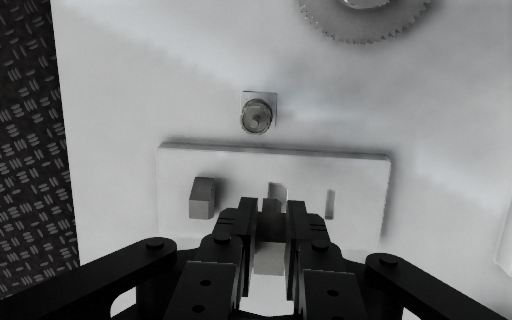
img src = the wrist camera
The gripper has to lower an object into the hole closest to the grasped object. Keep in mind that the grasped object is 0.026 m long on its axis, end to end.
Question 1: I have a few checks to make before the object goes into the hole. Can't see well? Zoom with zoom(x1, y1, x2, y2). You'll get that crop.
zoom(170, 130, 320, 280)
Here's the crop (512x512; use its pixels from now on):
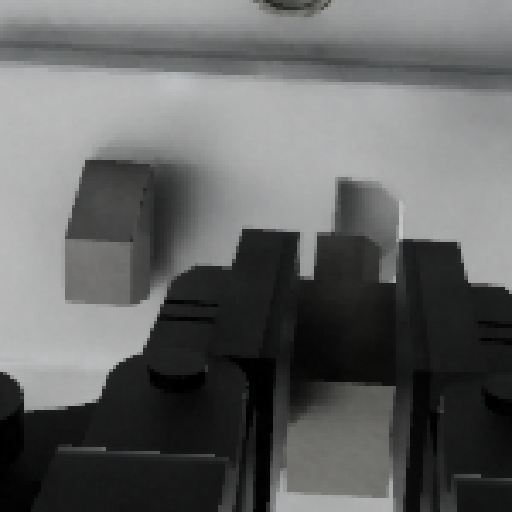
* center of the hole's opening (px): (366, 238)
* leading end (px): (347, 279)
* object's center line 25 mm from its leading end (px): (338, 436)
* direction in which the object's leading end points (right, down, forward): [0.07, -0.63, 0.78]
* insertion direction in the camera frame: [0.07, -0.31, 0.95]
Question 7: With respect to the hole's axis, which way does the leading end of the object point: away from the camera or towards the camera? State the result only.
towards
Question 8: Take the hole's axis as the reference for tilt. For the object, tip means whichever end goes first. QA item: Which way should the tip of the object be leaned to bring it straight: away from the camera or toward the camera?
The tip should be leaned 20.7° away from the camera.
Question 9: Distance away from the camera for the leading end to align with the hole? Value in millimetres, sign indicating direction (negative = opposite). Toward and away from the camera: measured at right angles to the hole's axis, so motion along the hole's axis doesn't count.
5.3
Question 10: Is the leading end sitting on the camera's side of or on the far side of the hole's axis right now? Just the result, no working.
camera's side
